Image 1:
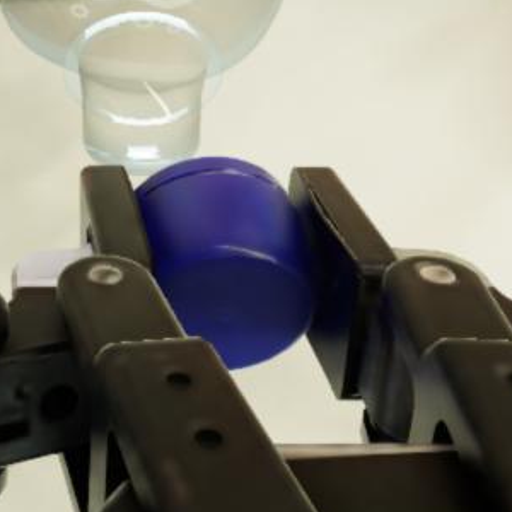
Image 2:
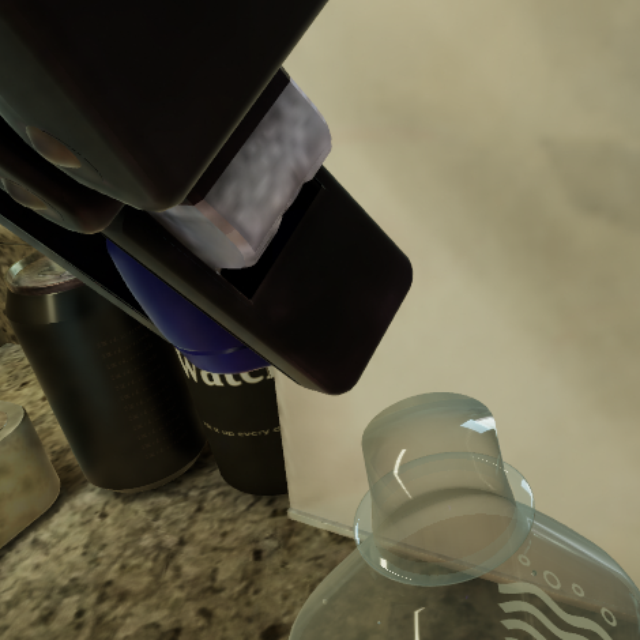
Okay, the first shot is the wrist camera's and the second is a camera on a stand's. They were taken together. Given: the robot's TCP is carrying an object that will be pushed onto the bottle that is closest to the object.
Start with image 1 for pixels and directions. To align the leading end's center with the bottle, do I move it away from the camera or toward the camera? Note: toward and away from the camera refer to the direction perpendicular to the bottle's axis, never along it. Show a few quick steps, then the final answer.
Image 1: leading end at (203, 220), bottle at (141, 140)
Image 2: leading end at (278, 309), bottle at (428, 431)
Let g be the gap along the axis, d the offset away from image 1's camera, and s the offset to the right in image 1
s ≈ 11.2 mm
In image 1 it looks 13.1 mm out along the axis: 0.77 g + 0.64 d - 0.02 s = 13.1
In image 2 it looks -18.1 mm across the axis (right is positive): 0.66 d - 0.75 s = -18.1
Solving: g = 29.5 mm, d = -14.7 mm
=> Away

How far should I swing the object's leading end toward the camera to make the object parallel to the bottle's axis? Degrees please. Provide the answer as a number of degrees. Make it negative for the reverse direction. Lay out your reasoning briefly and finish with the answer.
If it were straight, the object would be seen about 54° from end-on
It's seen about 43° from end-on
Its back end leans 54 - 43 = 11° toward the camera, so its leading end points away from the camera
=> 11

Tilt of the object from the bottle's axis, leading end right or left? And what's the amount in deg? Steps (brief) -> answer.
Leading end at (203, 220)
20 mm back along its center line: (222, 308)
If it were straight, that would be at (207, 325)
The difference has a component of 14.8 px right
At about 6.62 px/mm, that's 14.8 / 6.62 = 2.2 mm
Its back end leans asin(2.2 / 20) = 6° that way, so its leading end points left
=> Left, 6°

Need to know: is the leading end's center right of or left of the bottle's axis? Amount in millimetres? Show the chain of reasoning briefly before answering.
Leading end at (203, 220), bottle at (141, 140)
Gap along the axis ≈ 29.7 mm
Pushed straight on, it lands at (200, 88)
Its miss has a component of 59.1 px right
Scale that way ≈ 5.28 px/mm
Offset = 59.1 / 5.28 = 11.2 mm
=> Right, 11.2 mm

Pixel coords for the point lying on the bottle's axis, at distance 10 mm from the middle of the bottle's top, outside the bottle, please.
(140, 180)

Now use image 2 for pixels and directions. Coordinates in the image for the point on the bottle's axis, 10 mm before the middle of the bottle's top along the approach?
(418, 382)

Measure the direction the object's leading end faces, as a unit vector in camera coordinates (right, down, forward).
[0.32, 0.76, 0.56]

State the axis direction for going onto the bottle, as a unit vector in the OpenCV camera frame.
[0.12, 0.87, 0.49]

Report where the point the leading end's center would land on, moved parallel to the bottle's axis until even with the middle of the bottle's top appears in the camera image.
(322, 466)

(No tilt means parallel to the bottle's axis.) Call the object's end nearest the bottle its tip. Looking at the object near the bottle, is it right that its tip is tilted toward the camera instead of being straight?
No

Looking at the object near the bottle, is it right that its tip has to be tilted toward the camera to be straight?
Yes
